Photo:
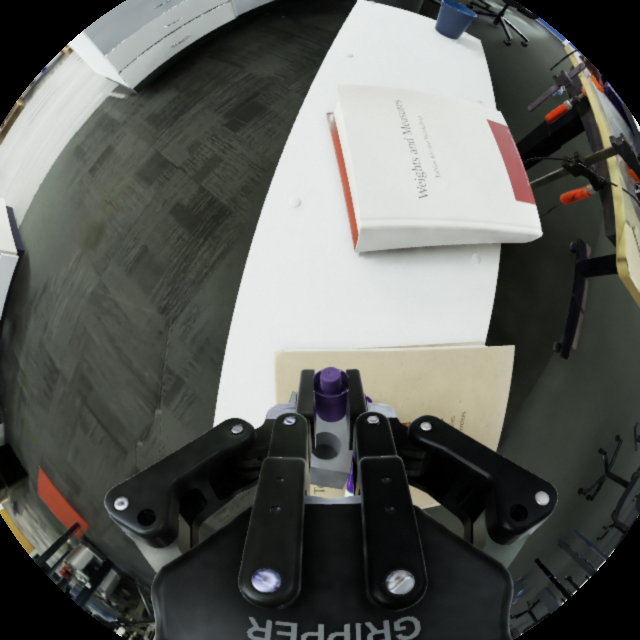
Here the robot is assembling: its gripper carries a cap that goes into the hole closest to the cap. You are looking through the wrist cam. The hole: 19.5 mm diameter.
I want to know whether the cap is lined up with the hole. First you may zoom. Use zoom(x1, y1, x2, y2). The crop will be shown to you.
zoom(260, 350, 390, 480)
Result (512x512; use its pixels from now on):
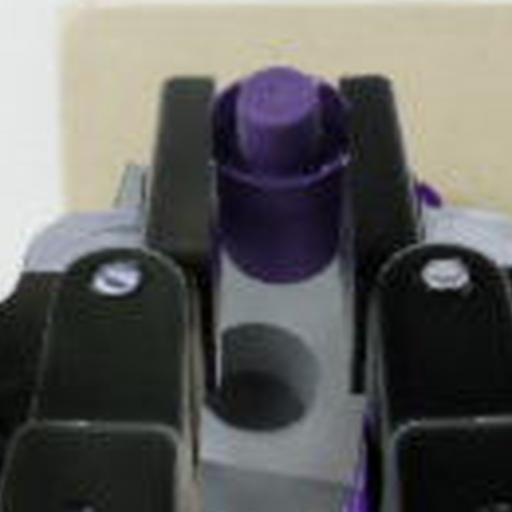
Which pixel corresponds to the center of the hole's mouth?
(258, 376)
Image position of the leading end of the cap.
(282, 236)
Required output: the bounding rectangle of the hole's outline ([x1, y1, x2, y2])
[194, 323, 321, 431]
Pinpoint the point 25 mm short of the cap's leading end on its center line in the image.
(279, 115)
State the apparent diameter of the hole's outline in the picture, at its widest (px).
127 px
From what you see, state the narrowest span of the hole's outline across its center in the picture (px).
108 px
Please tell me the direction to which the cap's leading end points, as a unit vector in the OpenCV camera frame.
[0.04, 0.81, 0.58]
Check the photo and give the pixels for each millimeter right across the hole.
6.5
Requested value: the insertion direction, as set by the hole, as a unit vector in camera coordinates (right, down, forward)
[-0.07, 0.82, 0.57]
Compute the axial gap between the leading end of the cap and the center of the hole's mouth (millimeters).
30.8 mm
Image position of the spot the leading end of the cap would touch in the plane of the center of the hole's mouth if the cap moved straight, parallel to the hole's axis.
(262, 345)
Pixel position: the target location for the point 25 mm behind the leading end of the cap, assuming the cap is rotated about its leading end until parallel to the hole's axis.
(303, 114)
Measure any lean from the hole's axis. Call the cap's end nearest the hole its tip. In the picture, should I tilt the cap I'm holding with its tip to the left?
Yes
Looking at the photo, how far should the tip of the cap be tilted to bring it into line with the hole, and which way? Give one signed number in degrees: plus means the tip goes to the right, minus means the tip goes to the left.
-6°
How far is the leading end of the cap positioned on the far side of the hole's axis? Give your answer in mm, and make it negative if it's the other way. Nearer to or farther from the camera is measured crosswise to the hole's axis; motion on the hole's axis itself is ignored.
5.6
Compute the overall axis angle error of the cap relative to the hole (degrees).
6°
